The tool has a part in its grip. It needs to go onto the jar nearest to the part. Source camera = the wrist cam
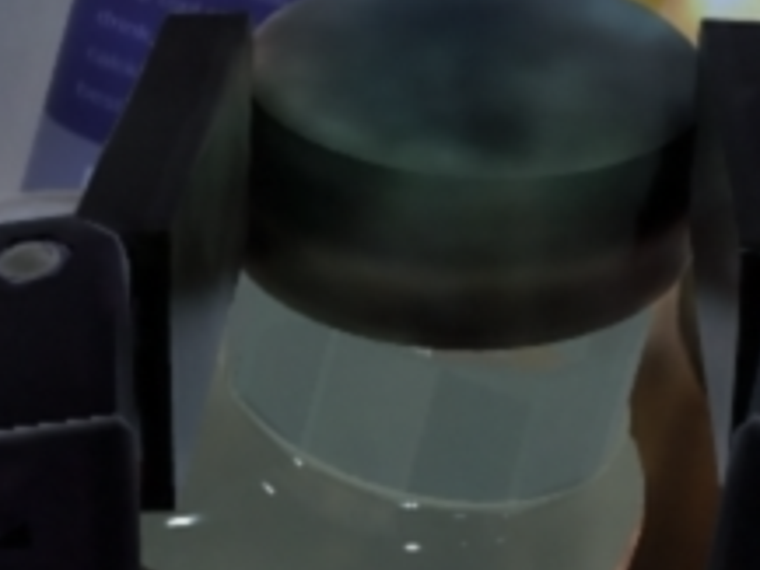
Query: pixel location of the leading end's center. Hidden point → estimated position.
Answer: [464, 211]
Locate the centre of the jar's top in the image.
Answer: [455, 263]
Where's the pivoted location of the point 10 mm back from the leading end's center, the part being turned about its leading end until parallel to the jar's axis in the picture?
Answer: [492, 111]
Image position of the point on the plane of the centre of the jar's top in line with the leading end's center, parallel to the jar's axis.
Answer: [447, 272]
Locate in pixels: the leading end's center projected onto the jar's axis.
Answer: [472, 202]
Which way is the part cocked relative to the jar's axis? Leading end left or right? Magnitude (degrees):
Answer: 10 degrees right
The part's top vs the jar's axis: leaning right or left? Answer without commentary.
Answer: left
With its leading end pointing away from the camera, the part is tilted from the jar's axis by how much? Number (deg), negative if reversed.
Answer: +6
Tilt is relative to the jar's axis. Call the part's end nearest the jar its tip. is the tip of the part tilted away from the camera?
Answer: yes
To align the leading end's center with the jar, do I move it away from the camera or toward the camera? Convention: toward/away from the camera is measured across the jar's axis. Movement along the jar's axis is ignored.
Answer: away
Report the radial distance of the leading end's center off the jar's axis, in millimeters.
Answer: 2.4
